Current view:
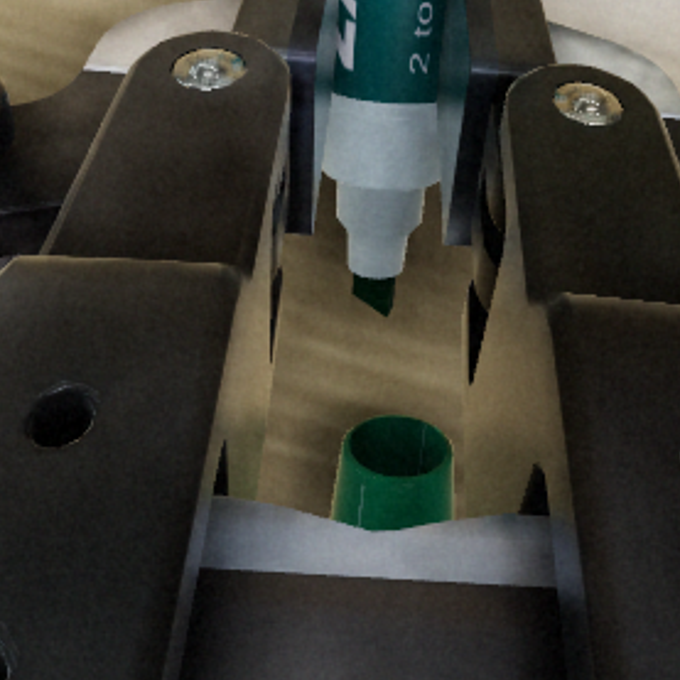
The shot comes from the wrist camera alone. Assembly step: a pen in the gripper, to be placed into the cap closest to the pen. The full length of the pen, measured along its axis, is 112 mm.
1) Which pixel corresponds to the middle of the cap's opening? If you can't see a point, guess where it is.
[397, 445]
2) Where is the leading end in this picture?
[379, 310]
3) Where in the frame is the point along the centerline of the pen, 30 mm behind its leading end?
[396, 90]
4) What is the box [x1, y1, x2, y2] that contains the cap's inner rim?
[349, 417, 446, 477]
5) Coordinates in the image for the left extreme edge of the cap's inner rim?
[349, 441]
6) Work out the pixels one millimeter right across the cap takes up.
7.2
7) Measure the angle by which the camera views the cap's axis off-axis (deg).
57°
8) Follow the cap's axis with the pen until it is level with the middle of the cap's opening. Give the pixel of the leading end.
[369, 454]
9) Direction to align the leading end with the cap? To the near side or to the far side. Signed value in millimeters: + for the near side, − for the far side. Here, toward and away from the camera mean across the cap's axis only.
-2.4
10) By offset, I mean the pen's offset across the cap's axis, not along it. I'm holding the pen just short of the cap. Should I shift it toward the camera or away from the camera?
I should shift it away from the camera.
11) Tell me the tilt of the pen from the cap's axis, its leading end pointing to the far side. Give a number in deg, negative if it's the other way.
1
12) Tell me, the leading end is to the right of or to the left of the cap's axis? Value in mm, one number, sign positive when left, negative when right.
3.8
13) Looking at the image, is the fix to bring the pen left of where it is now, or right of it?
The fix is to bring it right.
